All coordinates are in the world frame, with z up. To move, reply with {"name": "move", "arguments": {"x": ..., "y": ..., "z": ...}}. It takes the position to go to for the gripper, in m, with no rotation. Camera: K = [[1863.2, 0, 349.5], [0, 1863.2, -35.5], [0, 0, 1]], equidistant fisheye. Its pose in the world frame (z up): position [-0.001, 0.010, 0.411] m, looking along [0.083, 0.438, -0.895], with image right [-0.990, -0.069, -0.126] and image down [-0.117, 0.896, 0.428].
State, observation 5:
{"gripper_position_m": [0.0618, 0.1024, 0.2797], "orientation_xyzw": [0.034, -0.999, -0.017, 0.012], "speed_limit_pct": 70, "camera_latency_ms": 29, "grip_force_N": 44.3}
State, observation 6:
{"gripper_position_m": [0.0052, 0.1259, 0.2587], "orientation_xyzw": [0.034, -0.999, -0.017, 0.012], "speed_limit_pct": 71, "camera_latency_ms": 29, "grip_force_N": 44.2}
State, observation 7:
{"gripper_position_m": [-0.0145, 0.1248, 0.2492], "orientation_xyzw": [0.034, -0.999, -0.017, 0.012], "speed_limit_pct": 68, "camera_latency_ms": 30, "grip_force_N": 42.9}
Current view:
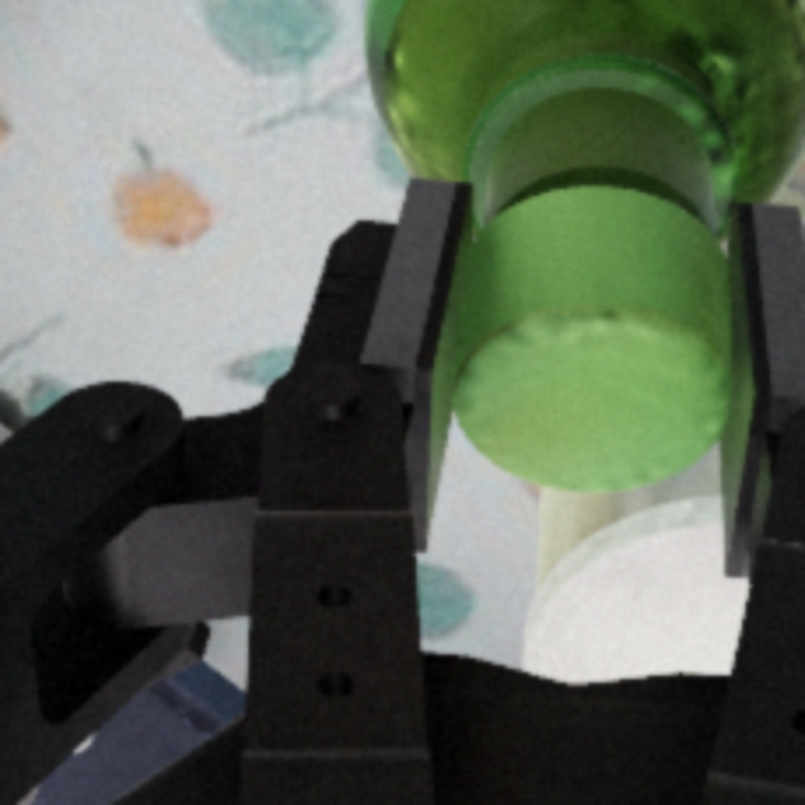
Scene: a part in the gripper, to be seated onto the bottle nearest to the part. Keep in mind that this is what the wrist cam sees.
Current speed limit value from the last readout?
68%

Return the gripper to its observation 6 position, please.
{"name": "move", "arguments": {"x": 0.0052, "y": 0.1259, "z": 0.2587}}
